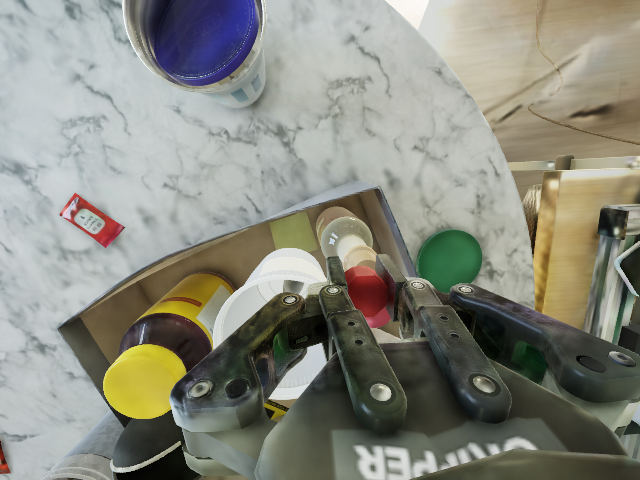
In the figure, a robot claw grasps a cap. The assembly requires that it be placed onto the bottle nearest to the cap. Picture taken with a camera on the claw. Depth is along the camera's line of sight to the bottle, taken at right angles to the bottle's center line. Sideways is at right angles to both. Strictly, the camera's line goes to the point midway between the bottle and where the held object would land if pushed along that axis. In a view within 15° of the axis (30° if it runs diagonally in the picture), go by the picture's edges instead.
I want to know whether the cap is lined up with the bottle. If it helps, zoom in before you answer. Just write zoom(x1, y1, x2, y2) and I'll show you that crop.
zoom(290, 200, 400, 310)
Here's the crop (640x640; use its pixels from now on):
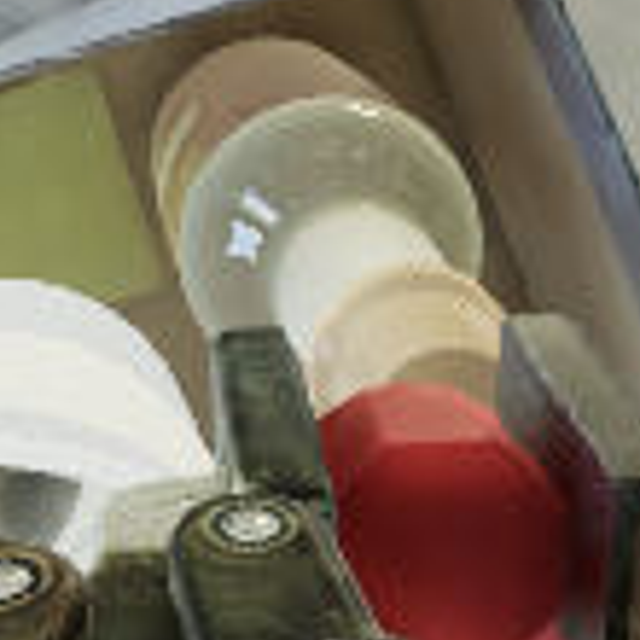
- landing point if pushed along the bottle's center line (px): [354, 404]
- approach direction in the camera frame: [-0.07, -0.22, 0.97]

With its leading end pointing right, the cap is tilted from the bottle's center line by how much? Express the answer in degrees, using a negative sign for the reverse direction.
0.7
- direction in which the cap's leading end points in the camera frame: [-0.06, -0.23, 0.97]
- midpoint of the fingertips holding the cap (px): [384, 408]

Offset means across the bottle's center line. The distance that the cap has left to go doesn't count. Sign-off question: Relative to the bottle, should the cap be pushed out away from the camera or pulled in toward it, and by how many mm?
Out away from the camera, 7.5 mm

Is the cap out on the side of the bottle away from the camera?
No

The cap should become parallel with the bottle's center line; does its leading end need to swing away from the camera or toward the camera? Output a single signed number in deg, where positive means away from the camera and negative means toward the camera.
0.5
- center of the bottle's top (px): [448, 421]
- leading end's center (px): [405, 499]
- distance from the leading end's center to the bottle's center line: 11.0 mm
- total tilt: 0.9°
